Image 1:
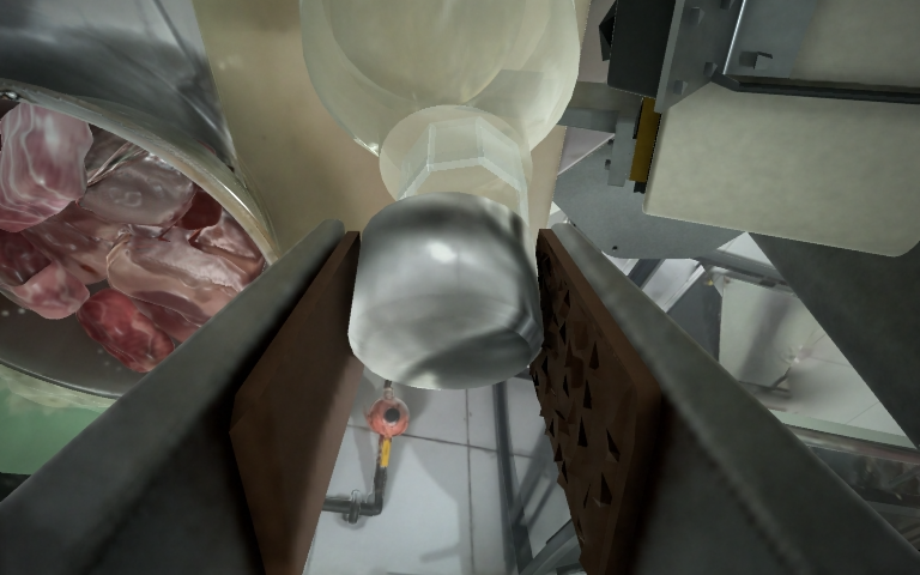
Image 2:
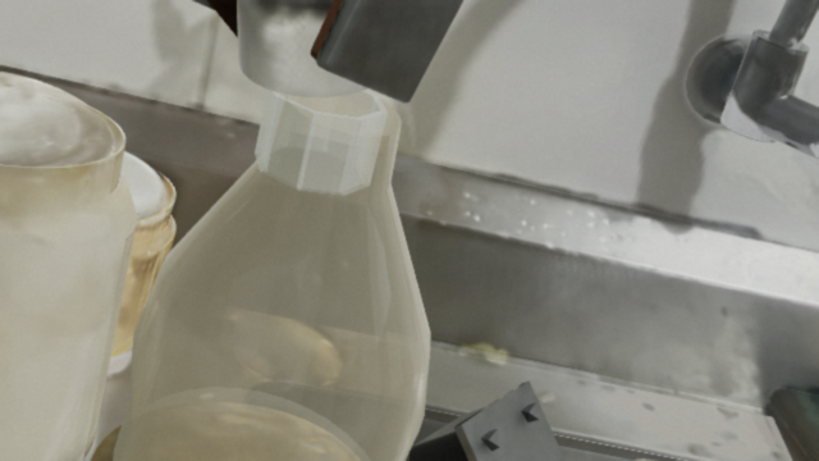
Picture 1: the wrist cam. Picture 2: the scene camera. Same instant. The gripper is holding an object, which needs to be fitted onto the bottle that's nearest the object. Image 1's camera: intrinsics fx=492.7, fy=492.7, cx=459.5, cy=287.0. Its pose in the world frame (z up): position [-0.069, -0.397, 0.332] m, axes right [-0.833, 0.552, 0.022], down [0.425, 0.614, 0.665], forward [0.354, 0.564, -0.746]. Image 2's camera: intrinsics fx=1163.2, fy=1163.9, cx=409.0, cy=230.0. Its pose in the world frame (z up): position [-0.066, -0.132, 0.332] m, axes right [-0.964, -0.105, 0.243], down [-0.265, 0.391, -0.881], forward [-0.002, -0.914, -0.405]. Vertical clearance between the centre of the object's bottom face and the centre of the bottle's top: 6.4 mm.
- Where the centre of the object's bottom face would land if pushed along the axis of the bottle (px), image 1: (447, 231)
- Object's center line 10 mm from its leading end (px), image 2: (315, 14)
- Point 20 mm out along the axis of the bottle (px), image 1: (468, 294)
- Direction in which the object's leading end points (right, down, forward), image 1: [0.00, -0.84, 0.55]
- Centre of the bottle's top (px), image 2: (328, 95)
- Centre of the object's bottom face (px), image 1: (447, 252)

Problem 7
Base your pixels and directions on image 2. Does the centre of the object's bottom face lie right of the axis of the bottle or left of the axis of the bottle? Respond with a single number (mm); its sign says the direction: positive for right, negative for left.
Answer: -4.1

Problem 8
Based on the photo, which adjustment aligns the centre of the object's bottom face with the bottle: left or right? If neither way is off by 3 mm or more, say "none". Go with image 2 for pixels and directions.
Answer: Right
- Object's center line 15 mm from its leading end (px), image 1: (446, 329)
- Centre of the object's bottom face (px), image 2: (315, 60)
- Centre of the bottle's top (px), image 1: (465, 218)

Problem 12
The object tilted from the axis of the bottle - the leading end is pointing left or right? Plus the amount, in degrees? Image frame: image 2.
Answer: 11 deg right

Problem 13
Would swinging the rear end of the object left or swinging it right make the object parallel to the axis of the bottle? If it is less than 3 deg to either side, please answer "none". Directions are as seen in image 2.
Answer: Right
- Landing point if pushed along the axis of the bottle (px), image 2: (308, 90)

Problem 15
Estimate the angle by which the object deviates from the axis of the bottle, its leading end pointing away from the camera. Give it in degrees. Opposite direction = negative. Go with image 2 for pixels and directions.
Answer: 11

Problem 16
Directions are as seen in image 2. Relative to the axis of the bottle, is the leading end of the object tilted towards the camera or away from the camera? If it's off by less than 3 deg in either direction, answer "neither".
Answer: Away
